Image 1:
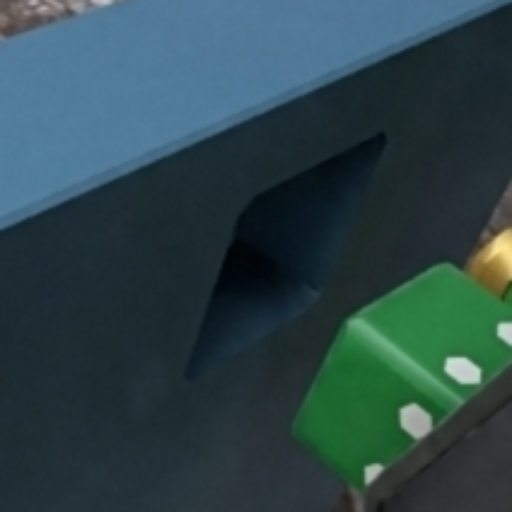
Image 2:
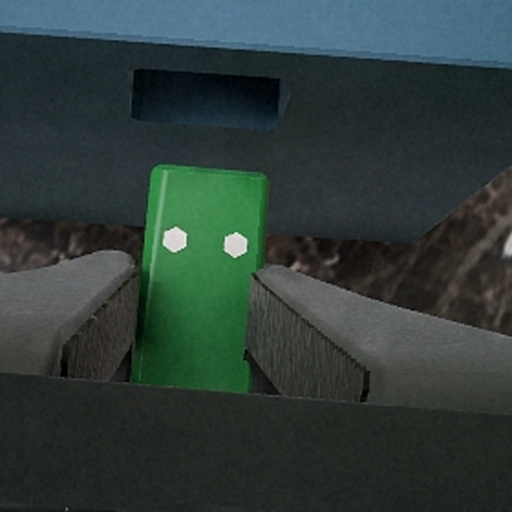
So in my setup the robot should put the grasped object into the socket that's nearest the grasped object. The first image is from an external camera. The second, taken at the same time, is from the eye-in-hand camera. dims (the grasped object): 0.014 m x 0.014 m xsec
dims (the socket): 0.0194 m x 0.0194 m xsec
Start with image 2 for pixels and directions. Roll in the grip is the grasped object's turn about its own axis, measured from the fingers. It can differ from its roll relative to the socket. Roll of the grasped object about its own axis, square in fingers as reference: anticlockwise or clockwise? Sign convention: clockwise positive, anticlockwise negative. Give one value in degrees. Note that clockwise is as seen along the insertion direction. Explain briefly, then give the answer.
Across its leading end, its midline runs from [152, 175] to [265, 185]
Square in the fingers, that would run from [152, 175] to [265, 185]
So it's rolled about 0°
Final answer: 0

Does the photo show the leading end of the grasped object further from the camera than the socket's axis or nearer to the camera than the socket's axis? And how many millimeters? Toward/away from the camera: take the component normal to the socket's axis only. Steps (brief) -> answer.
Image 2: leading end at [209, 180], socket at [208, 101]
Image 1: leading end at [362, 346], socket at [284, 260]
Let g be the gap along the axis, d the offset away from image 2's camera, and s the offset to the right in image 2
s ≈ 0.6 mm
In image 2 it looks 9.7 mm out along the axis: 0.94 g + 0.33 d = 9.7
In image 1 it looks 2.0 mm across the axis (down is positive): 0.76 d - 0.65 s = 2.0
Solving: g = 9.2 mm, d = 3.1 mm
Final answer: Further, 3.1 mm

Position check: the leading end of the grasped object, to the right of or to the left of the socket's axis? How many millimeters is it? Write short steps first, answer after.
Leading end at [209, 180], socket at [208, 101]
Gap along the axis ≈ 9.2 mm
Pushed straight in, it lands at [212, 109]
Its miss has a component of 5.0 px to the right
Scale that way ≈ 8.03 px/mm
Offset = 5.0 / 8.03 = 0.6 mm
Final answer: Right, 0.6 mm

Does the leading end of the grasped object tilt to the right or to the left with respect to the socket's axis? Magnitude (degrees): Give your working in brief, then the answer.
Leading end at [209, 180]
20 mm back along its center line: [195, 343]
If it were straight, that would be at [200, 343]
The difference has a component of 4.6 px to the left
At about 8.44 px/mm, that's 4.6 / 8.44 = 0.5 mm
Its back end leans asin(0.5 / 20) = 1° that way, so its leading end points to the right
Final answer: Right, 1°
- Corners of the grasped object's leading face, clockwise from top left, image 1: [341, 315], [447, 252], [380, 371], [281, 436]
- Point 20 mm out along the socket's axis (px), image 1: [483, 401]
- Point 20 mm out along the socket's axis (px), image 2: [199, 261]
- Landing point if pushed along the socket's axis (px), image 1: [278, 285]
